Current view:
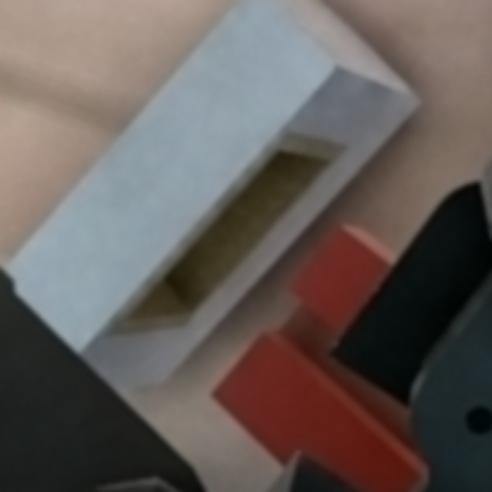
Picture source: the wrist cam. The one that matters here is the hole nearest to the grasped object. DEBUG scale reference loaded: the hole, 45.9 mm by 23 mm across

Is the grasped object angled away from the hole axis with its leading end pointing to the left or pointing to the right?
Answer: left

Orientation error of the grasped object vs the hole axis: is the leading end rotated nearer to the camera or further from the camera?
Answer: nearer

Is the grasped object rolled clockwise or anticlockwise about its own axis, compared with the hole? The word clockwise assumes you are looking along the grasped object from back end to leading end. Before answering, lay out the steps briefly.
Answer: Across its leading end, its midline runs from (223, 386) to (350, 225)
Matched to the hole, that would run from (229, 384) to (346, 225)
So it's rolled about 8° clockwise
Final answer: clockwise

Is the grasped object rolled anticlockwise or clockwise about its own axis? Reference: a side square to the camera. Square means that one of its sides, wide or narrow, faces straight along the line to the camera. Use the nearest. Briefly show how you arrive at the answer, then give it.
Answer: Across its leading end, its midline runs from (223, 386) to (350, 225)
Square to the camera, that would run from (216, 386) to (354, 228)
So it's rolled about 13° anticlockwise
Final answer: anticlockwise
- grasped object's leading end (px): (287, 305)
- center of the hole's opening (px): (231, 237)
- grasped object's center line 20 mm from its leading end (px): (363, 372)
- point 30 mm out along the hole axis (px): (325, 348)
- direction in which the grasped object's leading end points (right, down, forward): [-0.77, -0.60, 0.23]
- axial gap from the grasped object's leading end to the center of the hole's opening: 18.4 mm
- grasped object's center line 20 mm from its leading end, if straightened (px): (352, 383)
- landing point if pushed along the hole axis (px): (231, 238)
